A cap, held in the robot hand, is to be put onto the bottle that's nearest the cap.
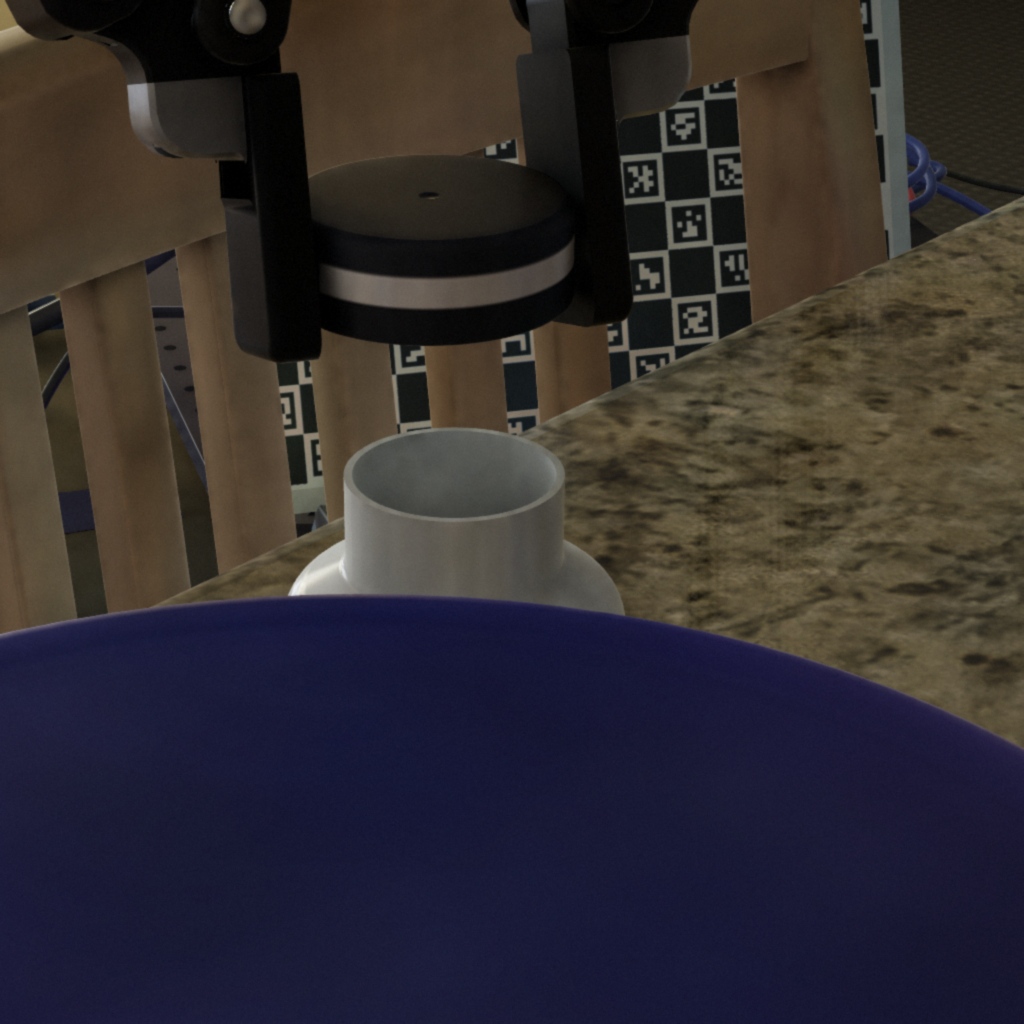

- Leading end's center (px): (430, 294)
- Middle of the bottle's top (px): (454, 472)
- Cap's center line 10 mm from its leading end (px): (429, 226)
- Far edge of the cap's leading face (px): (430, 247)
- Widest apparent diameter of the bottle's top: 219 px
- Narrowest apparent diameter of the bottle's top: 93 px
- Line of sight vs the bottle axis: 64.8°
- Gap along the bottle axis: 2.68 cm
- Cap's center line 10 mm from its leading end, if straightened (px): (429, 226)
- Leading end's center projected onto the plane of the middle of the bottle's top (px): (431, 469)
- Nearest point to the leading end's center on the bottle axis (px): (454, 297)
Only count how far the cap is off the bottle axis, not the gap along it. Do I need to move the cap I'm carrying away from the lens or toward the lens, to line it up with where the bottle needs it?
I need to move it toward the lens.
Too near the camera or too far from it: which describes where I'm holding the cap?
Too far from it.
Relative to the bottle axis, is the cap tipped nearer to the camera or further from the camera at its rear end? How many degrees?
Further, 0.8°
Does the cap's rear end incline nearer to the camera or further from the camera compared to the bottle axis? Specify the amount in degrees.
Further, 0.8°
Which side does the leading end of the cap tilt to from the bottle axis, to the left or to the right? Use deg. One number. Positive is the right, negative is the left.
0.2
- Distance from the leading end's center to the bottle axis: 0.35 cm
